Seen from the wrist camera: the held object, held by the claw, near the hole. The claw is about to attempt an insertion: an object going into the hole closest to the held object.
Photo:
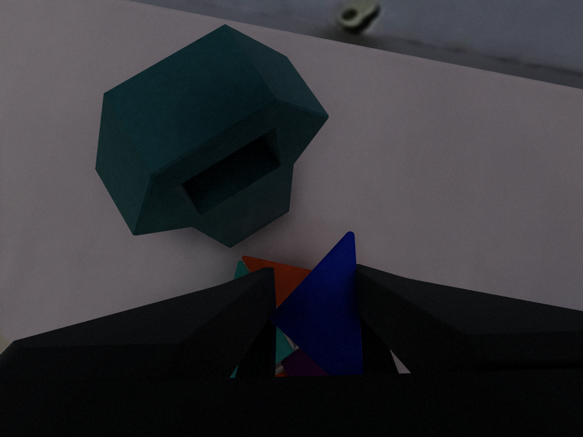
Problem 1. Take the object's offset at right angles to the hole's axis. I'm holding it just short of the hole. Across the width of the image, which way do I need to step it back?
To the left.

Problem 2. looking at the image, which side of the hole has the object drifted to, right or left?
right

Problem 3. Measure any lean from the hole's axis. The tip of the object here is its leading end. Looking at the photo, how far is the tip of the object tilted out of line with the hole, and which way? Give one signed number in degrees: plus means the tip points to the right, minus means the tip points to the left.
-14°

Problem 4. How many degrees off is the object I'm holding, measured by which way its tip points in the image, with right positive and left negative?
-14°

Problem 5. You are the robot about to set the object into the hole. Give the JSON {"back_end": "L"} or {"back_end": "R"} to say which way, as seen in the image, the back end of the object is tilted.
{"back_end": "R"}

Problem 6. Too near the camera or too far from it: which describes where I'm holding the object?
Too near the camera.

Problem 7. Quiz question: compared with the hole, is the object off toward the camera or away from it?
Toward it

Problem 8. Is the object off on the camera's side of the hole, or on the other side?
the camera's side
